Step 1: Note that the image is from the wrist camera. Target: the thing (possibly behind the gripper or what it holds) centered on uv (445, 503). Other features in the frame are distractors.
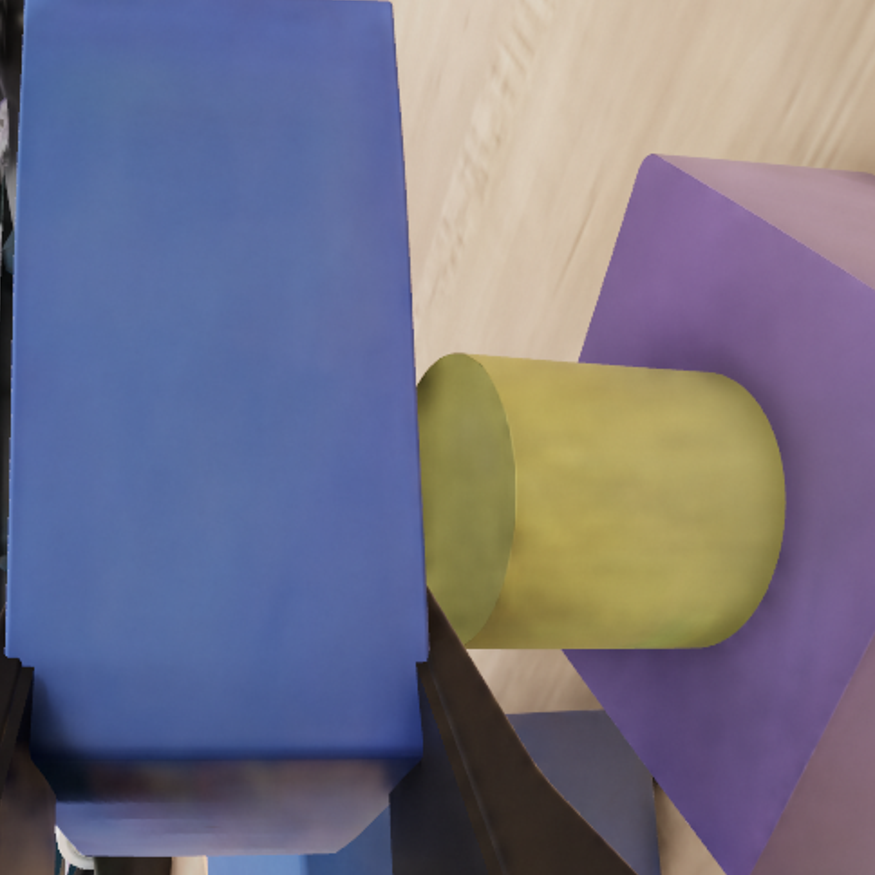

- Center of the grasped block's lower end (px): (361, 502)
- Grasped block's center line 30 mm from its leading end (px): (111, 502)
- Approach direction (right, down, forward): [0.96, -0.05, 0.28]
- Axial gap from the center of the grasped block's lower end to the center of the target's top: 15.1 mm
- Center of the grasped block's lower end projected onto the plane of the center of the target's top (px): (475, 501)
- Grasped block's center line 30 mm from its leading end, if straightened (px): (115, 504)
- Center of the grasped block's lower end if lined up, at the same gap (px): (336, 503)
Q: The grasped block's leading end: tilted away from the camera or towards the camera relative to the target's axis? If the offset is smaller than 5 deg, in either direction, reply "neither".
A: Towards
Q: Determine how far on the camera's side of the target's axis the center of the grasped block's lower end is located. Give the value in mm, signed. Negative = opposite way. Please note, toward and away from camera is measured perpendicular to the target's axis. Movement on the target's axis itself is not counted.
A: 9.0
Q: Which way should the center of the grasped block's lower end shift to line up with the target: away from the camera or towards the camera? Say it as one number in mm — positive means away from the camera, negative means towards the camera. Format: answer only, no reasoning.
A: 9.0
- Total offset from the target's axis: 9.0 mm
